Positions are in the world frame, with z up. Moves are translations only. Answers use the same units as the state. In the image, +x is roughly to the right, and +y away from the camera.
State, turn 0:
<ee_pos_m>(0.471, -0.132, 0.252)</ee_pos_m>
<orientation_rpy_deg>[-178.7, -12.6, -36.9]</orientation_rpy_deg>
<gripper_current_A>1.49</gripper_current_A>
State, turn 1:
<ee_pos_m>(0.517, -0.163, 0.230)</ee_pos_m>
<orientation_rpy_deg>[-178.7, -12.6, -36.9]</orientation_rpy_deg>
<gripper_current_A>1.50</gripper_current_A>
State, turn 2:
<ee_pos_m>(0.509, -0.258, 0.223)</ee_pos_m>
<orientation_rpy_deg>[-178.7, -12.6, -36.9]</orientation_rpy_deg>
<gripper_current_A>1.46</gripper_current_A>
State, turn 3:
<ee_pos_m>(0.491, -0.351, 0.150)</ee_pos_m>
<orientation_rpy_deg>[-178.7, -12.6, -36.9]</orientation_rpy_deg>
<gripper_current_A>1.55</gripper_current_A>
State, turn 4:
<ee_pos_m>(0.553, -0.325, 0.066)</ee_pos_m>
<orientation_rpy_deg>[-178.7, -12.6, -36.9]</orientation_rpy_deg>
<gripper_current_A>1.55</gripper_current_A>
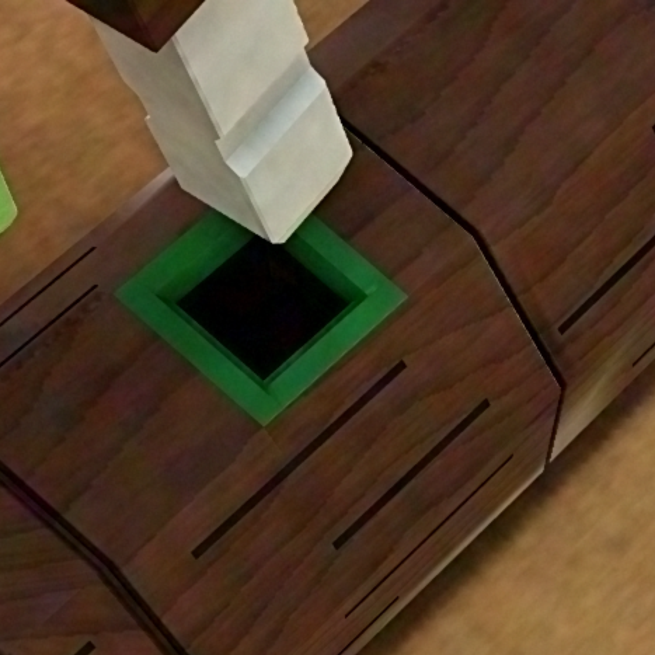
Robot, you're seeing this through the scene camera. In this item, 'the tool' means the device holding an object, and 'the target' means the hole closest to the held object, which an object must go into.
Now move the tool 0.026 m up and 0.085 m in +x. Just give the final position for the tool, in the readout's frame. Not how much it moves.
(0.638, -0.325, 0.092)
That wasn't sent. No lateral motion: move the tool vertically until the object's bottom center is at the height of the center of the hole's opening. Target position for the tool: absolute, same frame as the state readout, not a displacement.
(0.553, -0.325, 0.053)
